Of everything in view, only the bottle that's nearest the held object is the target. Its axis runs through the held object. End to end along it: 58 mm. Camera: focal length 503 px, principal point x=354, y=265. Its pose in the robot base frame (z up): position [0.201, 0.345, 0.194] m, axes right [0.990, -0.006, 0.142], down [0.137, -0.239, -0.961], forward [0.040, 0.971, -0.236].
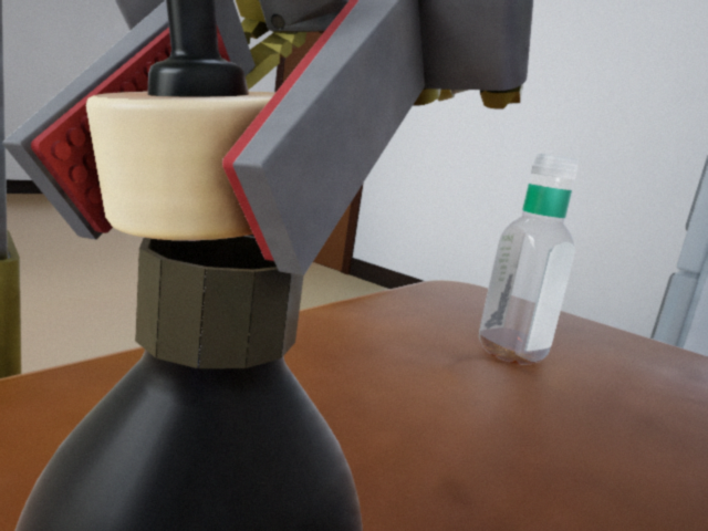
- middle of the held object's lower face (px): x=211, y=212
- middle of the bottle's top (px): x=225, y=248
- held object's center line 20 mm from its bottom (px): x=200, y=106
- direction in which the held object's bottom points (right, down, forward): [-0.01, 0.93, 0.36]
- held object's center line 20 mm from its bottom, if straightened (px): x=219, y=108
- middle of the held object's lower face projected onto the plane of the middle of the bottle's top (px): x=208, y=245

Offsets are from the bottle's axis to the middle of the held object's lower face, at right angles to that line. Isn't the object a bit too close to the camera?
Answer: No

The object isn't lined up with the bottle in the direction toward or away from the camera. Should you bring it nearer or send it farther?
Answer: Nearer

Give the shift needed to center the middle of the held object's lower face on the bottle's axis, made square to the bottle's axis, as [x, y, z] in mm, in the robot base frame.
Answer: [3.7, -1.2, 0.0]

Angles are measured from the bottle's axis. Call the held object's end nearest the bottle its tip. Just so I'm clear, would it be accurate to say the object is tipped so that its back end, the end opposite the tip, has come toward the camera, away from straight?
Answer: Yes

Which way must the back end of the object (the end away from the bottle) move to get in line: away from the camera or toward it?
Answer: Away from the camera

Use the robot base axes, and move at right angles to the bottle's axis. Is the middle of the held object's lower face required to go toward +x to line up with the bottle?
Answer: yes

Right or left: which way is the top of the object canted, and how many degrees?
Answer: Left, 9 degrees

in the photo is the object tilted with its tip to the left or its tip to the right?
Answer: right

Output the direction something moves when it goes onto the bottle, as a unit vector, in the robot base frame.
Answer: [0.00, 0.00, -1.00]

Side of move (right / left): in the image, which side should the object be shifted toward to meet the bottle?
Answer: Right

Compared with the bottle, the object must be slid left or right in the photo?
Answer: Right

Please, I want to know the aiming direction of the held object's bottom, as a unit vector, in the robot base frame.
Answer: [0.13, 0.13, -0.98]
